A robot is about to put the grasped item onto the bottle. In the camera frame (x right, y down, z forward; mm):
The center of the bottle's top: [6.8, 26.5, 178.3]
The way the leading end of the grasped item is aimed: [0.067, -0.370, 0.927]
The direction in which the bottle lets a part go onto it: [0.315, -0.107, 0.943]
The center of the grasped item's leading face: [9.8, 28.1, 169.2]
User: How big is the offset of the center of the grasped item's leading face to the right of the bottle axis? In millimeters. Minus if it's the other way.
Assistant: +6

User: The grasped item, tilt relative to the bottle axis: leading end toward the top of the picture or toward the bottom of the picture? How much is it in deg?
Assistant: Up, 15°

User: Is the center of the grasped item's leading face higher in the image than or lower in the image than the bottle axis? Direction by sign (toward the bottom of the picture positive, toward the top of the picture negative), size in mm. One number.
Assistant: +1

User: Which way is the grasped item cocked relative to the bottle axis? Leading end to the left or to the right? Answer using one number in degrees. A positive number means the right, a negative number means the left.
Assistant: -14
